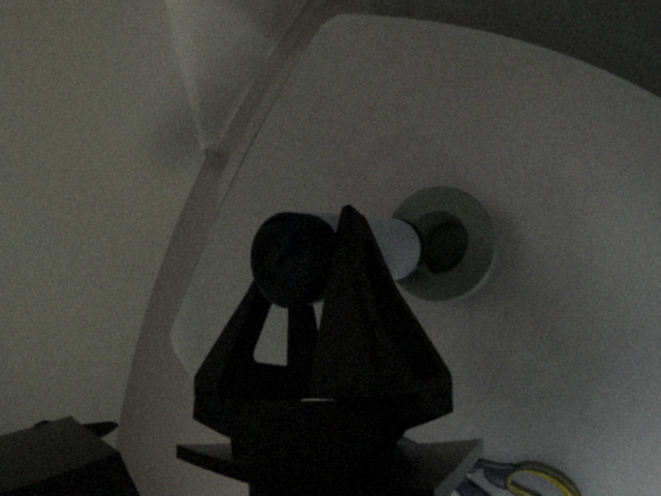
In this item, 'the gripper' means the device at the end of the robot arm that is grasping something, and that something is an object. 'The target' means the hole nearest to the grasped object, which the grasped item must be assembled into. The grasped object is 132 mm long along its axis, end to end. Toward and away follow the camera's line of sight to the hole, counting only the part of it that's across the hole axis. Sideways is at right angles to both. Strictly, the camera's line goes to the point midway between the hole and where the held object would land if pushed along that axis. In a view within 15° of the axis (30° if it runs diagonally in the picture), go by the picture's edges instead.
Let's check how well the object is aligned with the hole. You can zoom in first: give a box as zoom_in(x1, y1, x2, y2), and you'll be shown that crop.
zoom_in(270, 30, 560, 320)
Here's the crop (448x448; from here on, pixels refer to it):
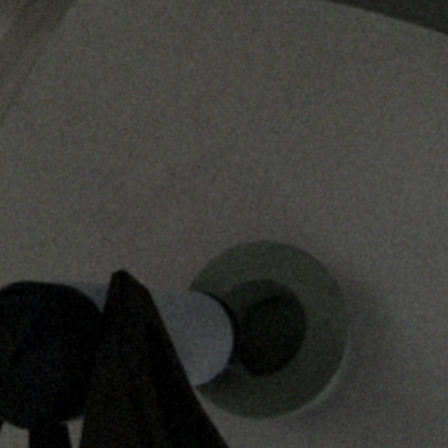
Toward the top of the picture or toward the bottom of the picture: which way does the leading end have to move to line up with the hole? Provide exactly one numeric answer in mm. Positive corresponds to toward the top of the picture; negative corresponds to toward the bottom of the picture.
16.6
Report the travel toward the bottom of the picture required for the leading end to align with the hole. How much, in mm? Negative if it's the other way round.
-16.6
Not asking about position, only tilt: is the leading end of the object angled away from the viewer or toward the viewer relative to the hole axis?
away
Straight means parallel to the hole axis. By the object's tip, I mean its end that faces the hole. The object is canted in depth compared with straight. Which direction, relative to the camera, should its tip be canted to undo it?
Toward the camera
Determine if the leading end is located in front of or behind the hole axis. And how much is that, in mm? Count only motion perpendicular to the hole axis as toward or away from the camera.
behind, 23.9 mm
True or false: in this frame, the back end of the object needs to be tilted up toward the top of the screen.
True
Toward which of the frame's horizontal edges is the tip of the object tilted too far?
Toward the top edge
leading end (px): [196, 337]
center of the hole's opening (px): [258, 327]
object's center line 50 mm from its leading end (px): [150, 344]
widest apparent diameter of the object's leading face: 92 px
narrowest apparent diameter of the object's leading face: 86 px
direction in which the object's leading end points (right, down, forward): [0.53, -0.04, 0.85]
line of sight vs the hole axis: 17 degrees
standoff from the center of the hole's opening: 4.5 mm
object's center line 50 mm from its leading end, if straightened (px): [147, 319]
